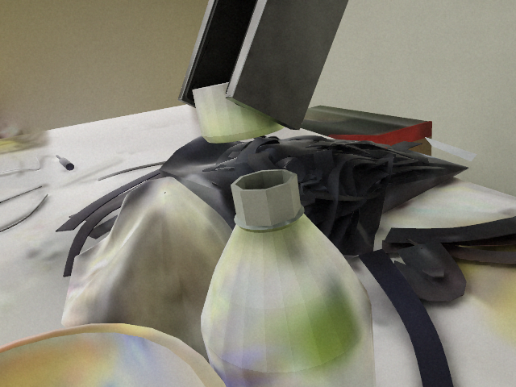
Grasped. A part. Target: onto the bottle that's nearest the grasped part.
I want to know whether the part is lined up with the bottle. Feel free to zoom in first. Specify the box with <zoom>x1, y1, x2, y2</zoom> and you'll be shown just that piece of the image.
<zoom>170, 80, 320, 230</zoom>
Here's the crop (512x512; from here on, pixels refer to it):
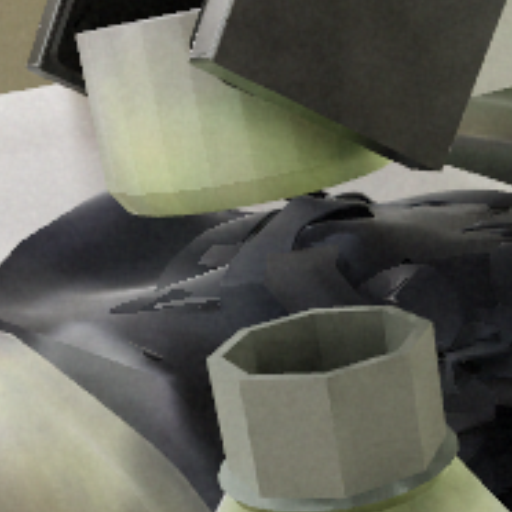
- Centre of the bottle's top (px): [319, 339]
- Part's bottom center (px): [260, 180]
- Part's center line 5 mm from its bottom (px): [250, 128]
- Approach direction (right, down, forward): [0.15, 0.93, 0.35]
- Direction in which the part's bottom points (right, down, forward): [0.18, 0.93, 0.32]
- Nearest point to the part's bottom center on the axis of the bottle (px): [292, 169]
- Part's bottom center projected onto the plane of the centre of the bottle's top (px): [289, 354]
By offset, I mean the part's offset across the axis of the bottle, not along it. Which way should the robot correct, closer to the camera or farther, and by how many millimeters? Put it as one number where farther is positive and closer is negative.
+3.0 mm
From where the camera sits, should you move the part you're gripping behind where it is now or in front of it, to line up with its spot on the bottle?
Behind
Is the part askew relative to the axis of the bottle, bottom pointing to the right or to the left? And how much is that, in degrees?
Right, 2°
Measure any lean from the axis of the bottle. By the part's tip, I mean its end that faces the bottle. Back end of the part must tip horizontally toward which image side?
Right
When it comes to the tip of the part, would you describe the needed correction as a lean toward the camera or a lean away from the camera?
Away
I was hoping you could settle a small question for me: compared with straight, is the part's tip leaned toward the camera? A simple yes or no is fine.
Yes
